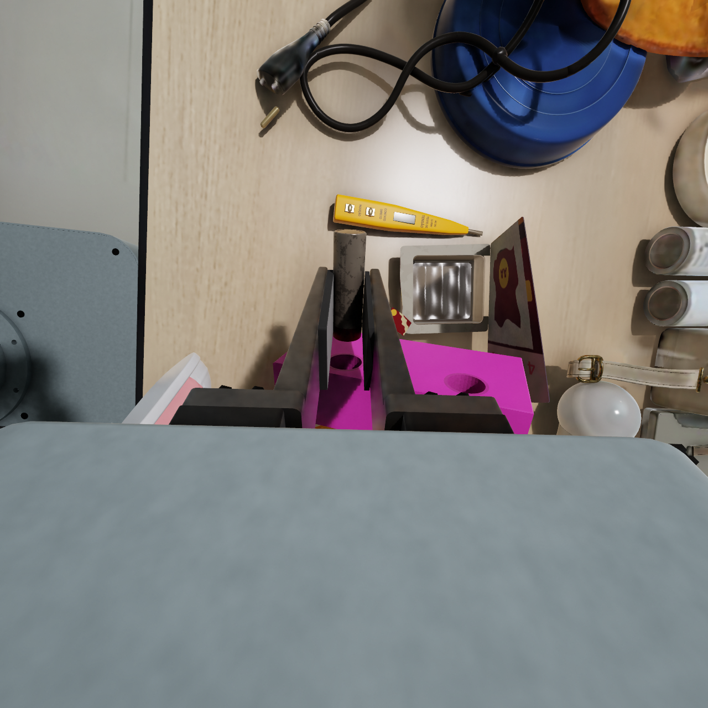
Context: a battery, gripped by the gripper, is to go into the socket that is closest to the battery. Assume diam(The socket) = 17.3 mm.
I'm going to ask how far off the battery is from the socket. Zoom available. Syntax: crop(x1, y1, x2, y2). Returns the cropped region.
crop(250, 220, 420, 390)
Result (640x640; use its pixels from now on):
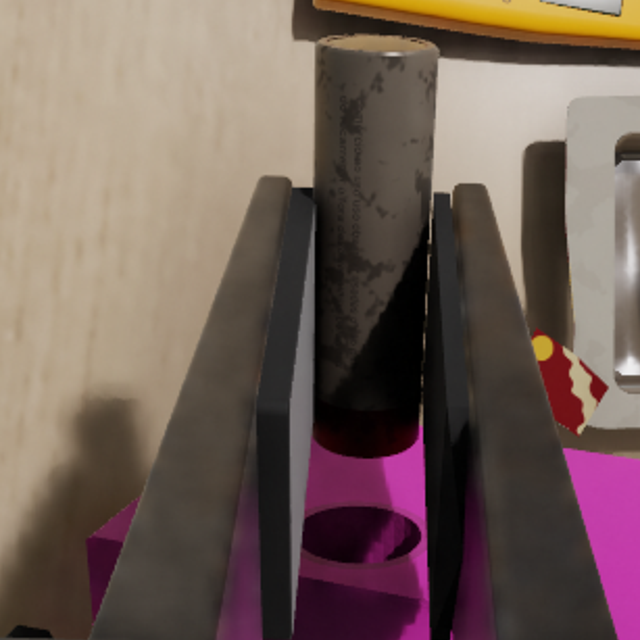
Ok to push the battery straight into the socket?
Not yet. Move the battery 2.0 mm farther from the camera. Then push it straight in.
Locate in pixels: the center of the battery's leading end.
x=364, y=445
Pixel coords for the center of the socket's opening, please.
x=358, y=533
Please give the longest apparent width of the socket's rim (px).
126 px
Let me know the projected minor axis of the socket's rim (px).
57 px
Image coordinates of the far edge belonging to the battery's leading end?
x=364, y=424
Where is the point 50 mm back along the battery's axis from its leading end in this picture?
x=376, y=44
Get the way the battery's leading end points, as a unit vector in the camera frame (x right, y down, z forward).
[-0.04, 0.89, 0.46]
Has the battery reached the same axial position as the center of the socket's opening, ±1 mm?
no
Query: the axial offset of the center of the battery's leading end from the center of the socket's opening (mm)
14.0 mm
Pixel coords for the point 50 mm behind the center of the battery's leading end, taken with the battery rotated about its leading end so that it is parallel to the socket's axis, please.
x=371, y=42
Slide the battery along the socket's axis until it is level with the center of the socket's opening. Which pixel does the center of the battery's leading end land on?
x=362, y=540
